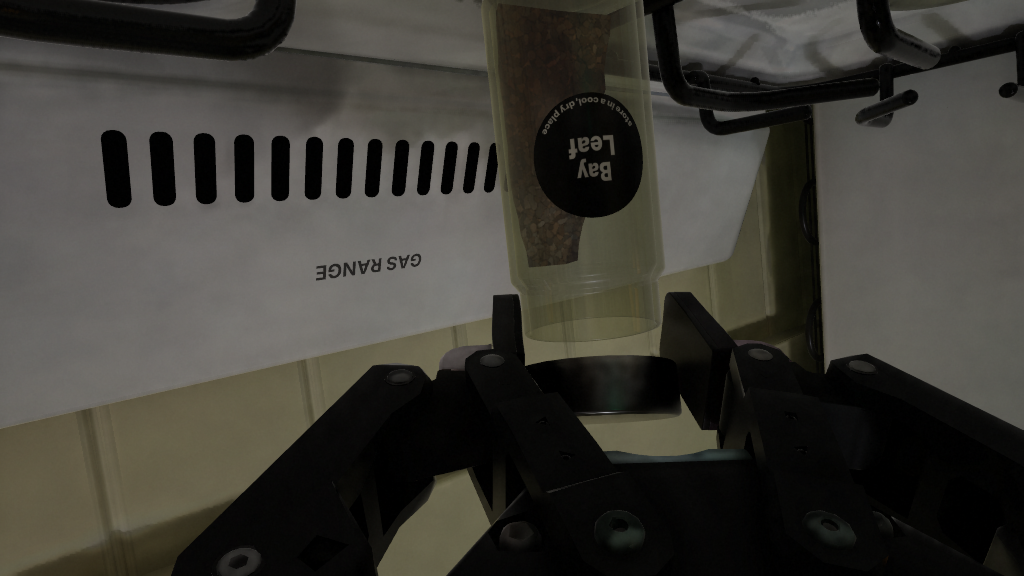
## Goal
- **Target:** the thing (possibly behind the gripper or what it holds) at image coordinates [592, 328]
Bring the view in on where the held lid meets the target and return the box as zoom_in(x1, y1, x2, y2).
zoom_in(430, 220, 680, 470)
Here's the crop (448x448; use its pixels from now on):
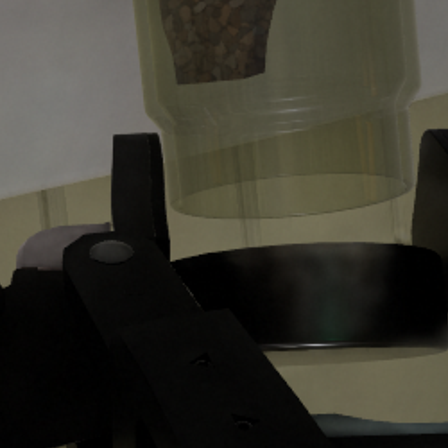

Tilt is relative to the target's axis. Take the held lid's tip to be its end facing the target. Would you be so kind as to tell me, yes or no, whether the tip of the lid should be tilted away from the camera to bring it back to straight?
No

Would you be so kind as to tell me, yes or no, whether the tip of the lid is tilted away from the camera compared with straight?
Yes

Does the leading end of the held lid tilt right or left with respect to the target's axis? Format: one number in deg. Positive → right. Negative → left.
1

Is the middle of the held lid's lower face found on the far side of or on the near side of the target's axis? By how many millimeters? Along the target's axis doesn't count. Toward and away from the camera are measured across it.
Near side, 4 mm

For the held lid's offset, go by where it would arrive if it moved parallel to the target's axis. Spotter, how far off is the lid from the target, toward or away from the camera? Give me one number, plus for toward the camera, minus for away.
+4 mm

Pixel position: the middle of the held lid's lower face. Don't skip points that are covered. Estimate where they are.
(294, 265)

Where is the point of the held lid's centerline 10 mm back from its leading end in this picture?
(299, 331)

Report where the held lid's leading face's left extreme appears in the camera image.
(153, 273)

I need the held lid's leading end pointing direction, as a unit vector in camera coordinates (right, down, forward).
[-0.04, -0.96, 0.27]

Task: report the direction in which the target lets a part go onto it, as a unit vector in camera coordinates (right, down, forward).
[-0.11, -0.99, -0.10]

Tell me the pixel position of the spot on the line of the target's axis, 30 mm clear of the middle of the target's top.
(308, 380)

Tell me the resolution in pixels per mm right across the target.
6.5

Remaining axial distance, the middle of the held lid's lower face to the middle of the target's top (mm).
10 mm

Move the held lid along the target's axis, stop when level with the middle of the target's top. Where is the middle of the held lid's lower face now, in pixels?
(288, 200)

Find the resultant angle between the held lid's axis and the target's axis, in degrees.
22°
